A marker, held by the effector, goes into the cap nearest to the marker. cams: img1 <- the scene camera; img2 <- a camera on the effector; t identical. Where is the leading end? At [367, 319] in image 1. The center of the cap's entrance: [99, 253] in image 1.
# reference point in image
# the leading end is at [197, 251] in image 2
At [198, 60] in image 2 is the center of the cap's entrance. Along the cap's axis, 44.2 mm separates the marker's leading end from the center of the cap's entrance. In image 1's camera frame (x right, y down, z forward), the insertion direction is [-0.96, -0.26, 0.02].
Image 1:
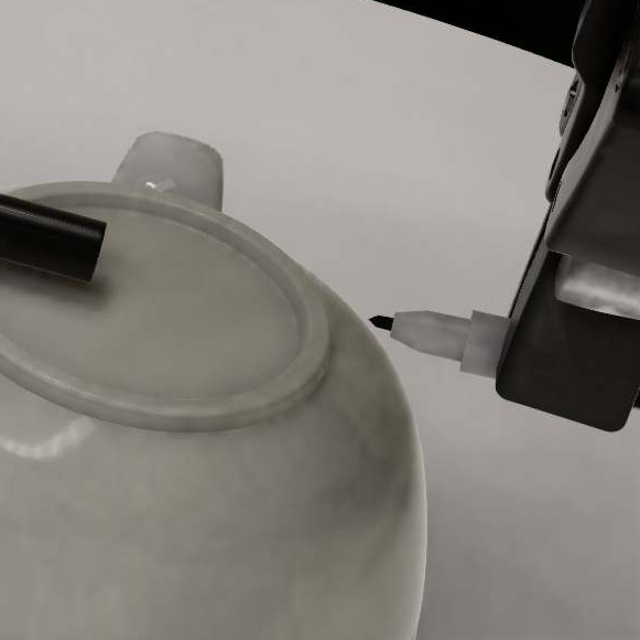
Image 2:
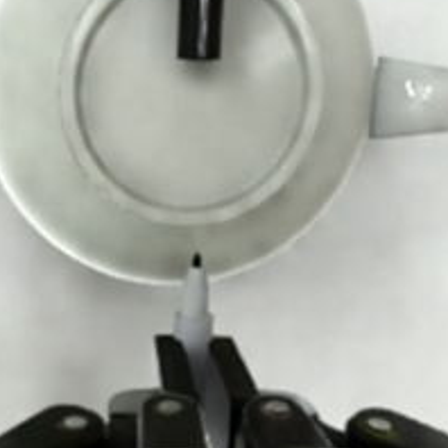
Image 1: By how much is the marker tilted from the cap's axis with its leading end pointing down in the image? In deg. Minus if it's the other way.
+3
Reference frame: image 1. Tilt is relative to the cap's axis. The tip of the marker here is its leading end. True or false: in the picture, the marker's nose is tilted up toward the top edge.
False
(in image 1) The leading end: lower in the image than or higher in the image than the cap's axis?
higher
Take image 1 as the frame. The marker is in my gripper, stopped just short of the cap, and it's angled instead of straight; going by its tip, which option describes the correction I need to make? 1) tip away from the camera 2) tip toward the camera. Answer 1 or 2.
2
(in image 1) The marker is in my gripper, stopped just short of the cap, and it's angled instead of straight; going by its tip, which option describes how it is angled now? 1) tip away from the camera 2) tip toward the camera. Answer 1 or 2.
1
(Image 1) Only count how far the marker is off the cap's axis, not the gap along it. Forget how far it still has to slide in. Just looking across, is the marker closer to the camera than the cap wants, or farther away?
farther away
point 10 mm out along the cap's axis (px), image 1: [159, 269]
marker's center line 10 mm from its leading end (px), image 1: [429, 332]
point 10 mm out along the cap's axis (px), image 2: [196, 106]
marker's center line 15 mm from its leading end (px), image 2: [194, 310]
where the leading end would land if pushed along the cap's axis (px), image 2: [207, 60]
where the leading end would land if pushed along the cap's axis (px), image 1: [101, 246]
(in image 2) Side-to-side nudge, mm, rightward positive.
-2 mm
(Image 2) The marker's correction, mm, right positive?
-2 mm
